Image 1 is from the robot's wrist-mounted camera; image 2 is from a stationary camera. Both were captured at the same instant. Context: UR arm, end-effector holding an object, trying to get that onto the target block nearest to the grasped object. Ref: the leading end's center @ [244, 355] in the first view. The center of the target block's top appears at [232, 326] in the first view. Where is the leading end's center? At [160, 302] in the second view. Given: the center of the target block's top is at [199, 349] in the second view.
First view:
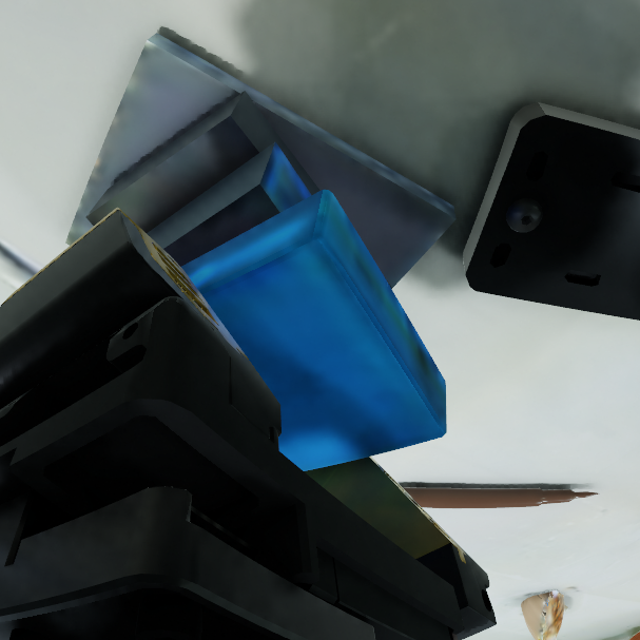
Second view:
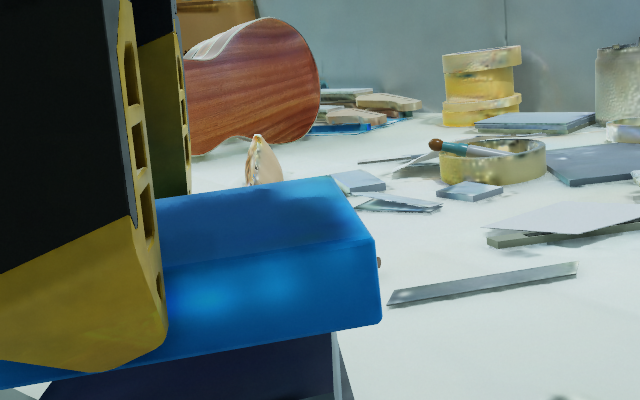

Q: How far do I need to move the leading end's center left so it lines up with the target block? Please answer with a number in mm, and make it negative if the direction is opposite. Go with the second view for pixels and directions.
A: -7.1
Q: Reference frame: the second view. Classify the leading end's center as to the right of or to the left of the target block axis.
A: left
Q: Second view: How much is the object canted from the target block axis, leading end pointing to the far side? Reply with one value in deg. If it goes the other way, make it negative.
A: 1
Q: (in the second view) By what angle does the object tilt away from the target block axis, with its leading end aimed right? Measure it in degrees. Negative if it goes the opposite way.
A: -1
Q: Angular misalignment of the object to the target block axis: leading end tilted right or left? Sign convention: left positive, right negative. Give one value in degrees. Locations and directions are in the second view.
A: 1
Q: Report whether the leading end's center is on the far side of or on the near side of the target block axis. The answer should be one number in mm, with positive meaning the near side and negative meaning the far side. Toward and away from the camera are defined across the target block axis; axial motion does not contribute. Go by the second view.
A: -2.7
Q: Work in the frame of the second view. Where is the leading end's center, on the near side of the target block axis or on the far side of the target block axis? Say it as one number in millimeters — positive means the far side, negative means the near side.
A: 2.7
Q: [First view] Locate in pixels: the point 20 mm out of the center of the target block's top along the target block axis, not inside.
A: [215, 376]
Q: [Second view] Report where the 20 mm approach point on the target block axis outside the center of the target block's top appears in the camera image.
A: [185, 274]
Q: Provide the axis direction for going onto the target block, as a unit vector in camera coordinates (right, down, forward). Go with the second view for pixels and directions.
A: [0.13, 0.96, 0.23]
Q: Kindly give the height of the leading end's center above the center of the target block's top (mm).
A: 13.4
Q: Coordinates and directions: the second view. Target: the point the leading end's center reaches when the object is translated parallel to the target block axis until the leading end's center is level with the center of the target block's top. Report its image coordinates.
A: [170, 352]
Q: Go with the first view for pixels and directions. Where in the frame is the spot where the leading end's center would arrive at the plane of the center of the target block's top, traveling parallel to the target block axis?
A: [254, 322]
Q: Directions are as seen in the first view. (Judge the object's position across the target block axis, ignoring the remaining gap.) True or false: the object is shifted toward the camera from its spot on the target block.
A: True
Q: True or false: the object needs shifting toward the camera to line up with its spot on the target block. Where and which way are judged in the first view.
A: False
